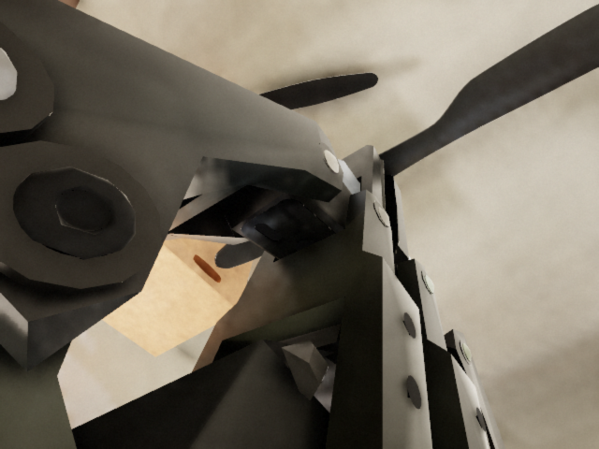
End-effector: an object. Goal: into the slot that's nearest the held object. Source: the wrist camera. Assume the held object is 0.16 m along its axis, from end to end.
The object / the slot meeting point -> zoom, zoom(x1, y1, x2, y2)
zoom(160, 220, 260, 320)
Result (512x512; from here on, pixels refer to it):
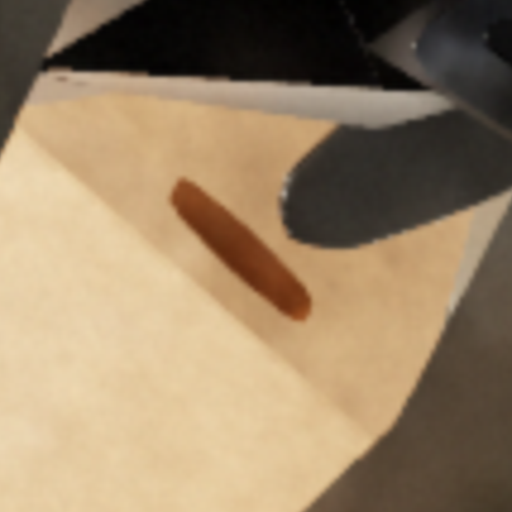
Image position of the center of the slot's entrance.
(242, 251)
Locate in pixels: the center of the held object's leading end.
(291, 227)
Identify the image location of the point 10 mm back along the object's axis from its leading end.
(389, 169)
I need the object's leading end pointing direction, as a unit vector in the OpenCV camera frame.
[-0.82, 0.48, 0.32]
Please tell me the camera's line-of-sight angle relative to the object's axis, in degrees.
57
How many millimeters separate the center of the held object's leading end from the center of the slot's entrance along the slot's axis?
5.0 mm
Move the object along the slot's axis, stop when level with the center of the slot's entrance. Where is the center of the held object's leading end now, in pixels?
(246, 255)
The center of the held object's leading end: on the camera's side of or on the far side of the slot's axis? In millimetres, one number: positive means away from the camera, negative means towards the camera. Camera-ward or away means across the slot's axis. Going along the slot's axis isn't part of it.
0.1
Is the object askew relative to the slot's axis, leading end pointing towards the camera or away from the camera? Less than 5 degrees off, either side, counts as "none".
none
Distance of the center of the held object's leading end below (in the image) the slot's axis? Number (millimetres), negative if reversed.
0.4
